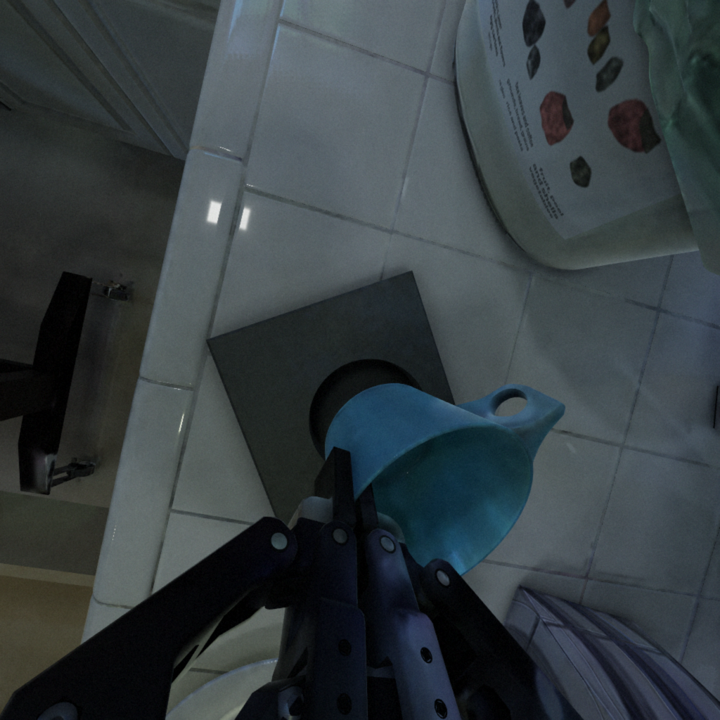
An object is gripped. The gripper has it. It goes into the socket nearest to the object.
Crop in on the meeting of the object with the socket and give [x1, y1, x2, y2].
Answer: [270, 300, 510, 540]
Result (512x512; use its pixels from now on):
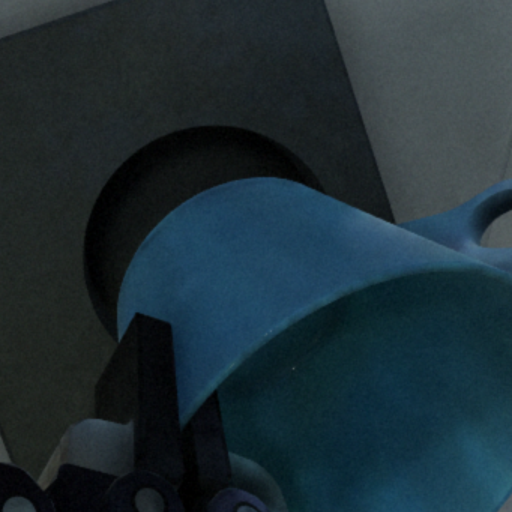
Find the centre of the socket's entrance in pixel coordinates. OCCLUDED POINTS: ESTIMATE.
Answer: (214, 254)
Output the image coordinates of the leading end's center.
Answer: (233, 283)
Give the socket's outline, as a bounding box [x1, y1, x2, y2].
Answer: [83, 125, 339, 380]
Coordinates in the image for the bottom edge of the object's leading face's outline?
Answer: (215, 379)
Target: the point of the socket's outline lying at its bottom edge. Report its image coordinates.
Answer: (213, 381)
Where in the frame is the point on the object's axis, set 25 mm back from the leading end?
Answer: (275, 342)
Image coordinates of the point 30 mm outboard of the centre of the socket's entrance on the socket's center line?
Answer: (231, 282)
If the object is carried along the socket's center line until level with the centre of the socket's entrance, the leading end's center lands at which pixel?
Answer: (221, 265)
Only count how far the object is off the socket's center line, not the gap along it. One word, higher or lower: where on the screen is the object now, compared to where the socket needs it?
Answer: lower
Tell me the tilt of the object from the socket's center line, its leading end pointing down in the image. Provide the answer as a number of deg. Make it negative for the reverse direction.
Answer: -20
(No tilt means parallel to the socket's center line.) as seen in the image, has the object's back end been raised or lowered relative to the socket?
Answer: it's been lowered.
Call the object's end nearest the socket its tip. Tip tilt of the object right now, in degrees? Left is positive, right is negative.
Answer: +15°
